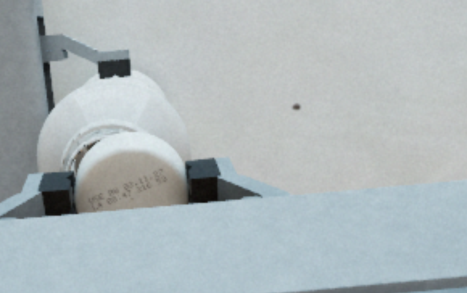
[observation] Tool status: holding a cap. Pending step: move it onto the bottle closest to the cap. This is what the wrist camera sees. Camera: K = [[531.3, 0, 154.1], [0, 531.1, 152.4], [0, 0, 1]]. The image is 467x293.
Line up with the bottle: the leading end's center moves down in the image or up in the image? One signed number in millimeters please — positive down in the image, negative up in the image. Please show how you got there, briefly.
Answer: Leading end at (131, 183), bottle at (110, 181)
Gap along the axis ≈ 6.0 mm
Pushed straight on, it lands at (131, 179)
Its miss has a component of 1.7 px up in the image
Scale that way ≈ 2.7 px/mm
Offset = 1.7 / 2.7 = 0.6 mm
Answer: 0.6

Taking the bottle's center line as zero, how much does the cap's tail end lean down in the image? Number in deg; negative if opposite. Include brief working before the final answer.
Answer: Leading end at (131, 183)
10 mm back along its center line: (132, 196)
If it were straight, that would be at (131, 191)
The difference has a component of 5.3 px down in the image
At about 2.92 px/mm, that's 5.3 / 2.92 = 1.8 mm
Its tail end leans asin(1.8 / 10) = 10° that way, so its leading end points up in the image
Answer: 10

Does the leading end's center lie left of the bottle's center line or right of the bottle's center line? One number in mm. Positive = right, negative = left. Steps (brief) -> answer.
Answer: Leading end at (131, 183), bottle at (110, 181)
Gap along the axis ≈ 6.0 mm
Pushed straight on, it lands at (131, 179)
Its miss has a component of 21.2 px right
Scale that way ≈ 2.79 px/mm
Offset = 21.2 / 2.79 = 7.6 mm
Answer: 7.6

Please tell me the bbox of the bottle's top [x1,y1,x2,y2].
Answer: [64, 135, 156, 224]

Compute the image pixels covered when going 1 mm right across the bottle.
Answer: 2.8

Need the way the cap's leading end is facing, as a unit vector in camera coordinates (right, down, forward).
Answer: [-0.05, -0.37, 0.93]

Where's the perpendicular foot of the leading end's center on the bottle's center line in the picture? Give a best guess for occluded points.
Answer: (110, 185)

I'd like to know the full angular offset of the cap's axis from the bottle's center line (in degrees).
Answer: 10
